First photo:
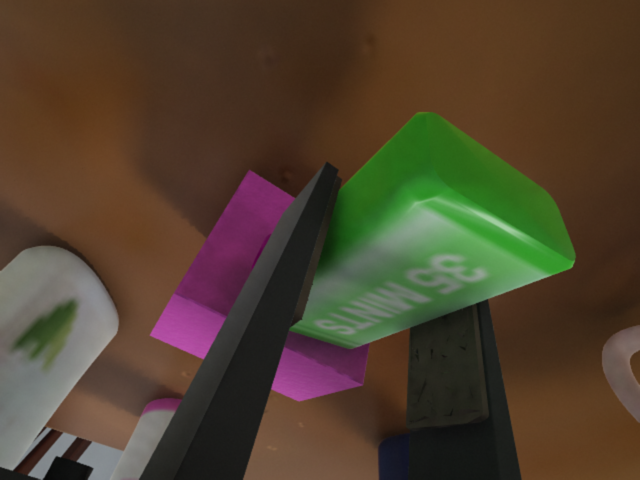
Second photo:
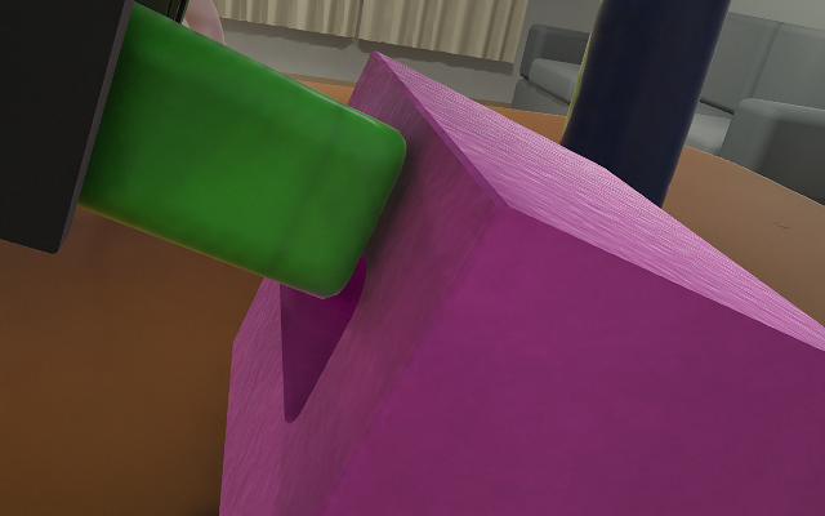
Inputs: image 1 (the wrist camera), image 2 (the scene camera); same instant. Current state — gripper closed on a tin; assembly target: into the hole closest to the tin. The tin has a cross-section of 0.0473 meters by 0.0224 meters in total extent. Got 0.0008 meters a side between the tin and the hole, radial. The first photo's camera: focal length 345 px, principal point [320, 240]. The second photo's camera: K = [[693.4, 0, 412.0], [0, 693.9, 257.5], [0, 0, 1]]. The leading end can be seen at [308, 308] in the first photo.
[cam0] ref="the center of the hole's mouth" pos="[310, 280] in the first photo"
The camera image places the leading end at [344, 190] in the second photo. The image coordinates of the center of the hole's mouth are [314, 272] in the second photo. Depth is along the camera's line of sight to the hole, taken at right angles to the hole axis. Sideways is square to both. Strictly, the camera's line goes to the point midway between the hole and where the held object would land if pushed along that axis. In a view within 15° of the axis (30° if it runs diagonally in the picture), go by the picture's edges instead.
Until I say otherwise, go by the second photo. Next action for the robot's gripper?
Turn the tin 10 degrees clockwise, as seen from its tail end. Shift the tin 12.9 mm down in the image and 2.1 mm away from the camera. Then slide it straight in.
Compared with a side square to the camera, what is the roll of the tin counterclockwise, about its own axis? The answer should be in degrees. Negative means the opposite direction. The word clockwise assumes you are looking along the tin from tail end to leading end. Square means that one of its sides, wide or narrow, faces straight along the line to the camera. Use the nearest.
-6
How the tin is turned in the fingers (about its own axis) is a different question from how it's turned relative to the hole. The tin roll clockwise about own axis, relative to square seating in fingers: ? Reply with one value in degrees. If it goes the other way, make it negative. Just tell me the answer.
-10
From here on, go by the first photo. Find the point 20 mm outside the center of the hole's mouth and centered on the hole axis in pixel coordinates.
[336, 260]
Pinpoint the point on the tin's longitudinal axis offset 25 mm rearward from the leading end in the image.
[344, 286]
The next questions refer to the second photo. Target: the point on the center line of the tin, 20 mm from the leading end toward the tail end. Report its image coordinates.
[213, 132]
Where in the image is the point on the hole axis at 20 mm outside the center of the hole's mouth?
[182, 222]
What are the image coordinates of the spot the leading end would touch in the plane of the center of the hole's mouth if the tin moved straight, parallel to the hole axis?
[349, 192]
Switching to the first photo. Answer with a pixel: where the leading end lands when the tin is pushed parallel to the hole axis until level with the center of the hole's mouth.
[307, 309]
